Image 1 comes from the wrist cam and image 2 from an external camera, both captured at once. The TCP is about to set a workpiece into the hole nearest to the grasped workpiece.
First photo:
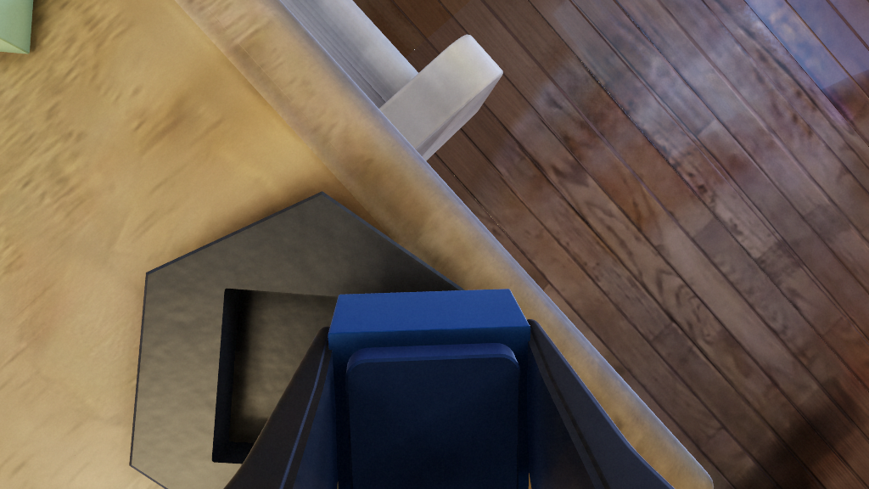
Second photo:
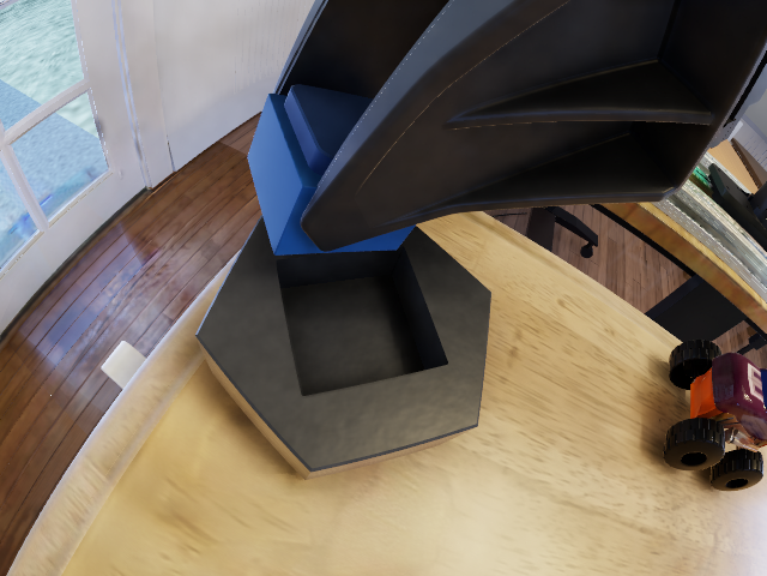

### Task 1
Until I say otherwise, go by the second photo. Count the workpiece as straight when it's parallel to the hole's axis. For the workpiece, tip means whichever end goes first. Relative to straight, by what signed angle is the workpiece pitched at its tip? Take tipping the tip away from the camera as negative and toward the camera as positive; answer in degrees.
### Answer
+7°

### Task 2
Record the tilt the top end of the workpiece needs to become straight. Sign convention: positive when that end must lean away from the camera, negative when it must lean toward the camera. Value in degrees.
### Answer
-7°

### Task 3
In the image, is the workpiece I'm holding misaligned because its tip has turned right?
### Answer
No

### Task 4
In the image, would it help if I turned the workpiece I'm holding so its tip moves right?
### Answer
Yes

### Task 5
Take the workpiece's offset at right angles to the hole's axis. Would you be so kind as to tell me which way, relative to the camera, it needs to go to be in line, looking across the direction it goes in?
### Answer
Toward the camera

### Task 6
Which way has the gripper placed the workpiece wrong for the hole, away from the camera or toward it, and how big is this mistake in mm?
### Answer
Away from the camera, 19.6 mm.

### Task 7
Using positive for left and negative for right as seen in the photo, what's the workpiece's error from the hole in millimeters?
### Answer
+15.8 mm

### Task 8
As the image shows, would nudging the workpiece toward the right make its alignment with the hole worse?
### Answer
No

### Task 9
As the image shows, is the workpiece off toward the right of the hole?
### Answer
No

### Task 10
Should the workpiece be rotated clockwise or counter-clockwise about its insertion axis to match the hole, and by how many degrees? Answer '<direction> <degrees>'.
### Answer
clockwise 7

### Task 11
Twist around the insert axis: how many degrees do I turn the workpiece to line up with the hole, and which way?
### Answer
7°, clockwise
